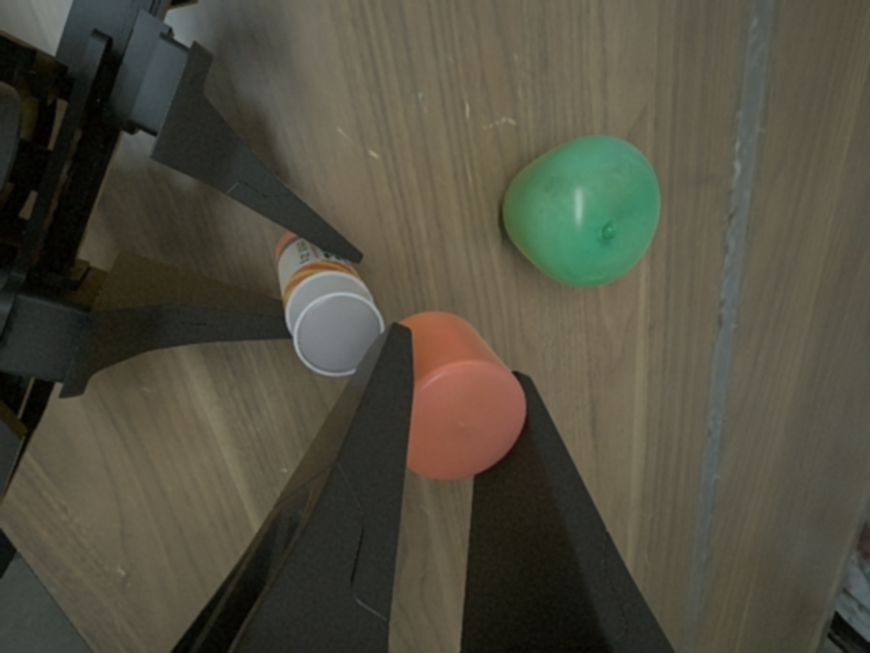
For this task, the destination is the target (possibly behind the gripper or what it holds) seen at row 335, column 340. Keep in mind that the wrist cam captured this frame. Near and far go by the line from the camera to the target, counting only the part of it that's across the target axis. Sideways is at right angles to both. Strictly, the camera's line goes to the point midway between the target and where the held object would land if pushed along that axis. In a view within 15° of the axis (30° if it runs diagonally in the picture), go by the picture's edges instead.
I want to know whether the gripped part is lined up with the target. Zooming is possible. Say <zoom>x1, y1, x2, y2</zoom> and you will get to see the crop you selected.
<zoom>270, 190, 650, 570</zoom>
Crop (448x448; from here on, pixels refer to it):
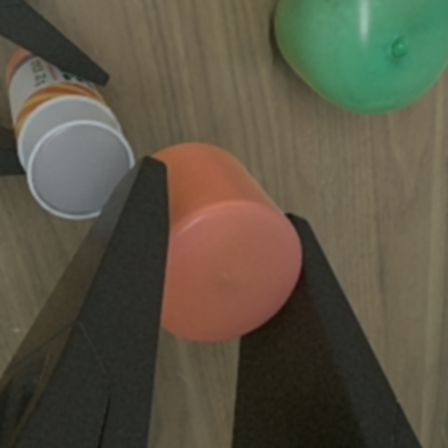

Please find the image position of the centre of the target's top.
(82, 171)

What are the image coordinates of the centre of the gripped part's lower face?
(186, 206)

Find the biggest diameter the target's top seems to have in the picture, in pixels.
110 px

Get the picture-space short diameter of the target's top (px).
97 px

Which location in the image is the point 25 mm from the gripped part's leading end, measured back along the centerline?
(228, 278)

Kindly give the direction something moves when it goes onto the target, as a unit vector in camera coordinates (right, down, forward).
[-0.33, -0.36, 0.87]

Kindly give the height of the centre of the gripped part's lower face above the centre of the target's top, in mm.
25.5 mm

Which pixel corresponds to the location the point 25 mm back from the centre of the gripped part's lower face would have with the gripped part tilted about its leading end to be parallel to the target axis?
(236, 274)

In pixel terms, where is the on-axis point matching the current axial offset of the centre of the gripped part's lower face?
(103, 222)

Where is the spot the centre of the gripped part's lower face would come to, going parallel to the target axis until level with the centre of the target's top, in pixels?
(152, 159)

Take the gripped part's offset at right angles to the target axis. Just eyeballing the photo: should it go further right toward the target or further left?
It should go further left.

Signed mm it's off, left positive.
-15.4 mm

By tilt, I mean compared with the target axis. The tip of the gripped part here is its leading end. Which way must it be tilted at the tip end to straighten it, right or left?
left

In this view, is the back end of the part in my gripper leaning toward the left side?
Yes
